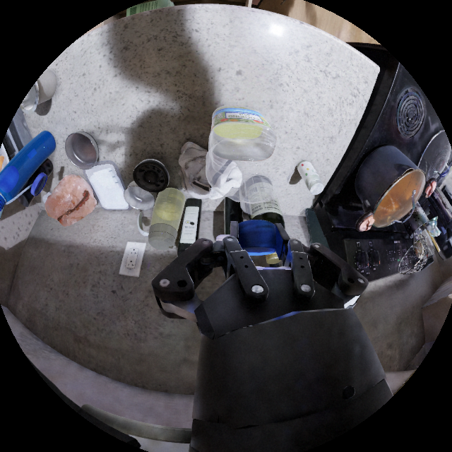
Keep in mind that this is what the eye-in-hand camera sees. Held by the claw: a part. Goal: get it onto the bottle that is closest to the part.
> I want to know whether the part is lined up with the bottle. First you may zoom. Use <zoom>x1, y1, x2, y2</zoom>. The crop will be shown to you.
<zoom>210, 170, 310, 270</zoom>
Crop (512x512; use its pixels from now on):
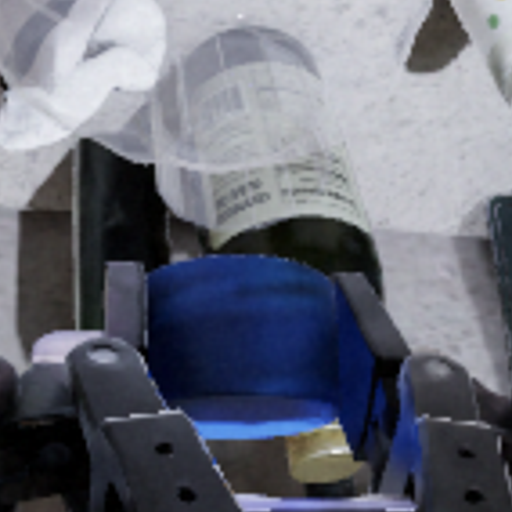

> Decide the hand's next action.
Swing the part's tail end 7° right and 14° towards the camera, pivoting on its leading end. Shift the part 7 mm right and 16 mm towards the camera. Then guide it straight on.
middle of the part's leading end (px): (232, 292)
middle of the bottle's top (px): (246, 174)
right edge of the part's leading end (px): (335, 288)
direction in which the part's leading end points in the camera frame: [0.05, -0.93, 0.35]
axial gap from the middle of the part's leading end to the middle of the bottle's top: 17 mm
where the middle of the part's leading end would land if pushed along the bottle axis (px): (223, 227)
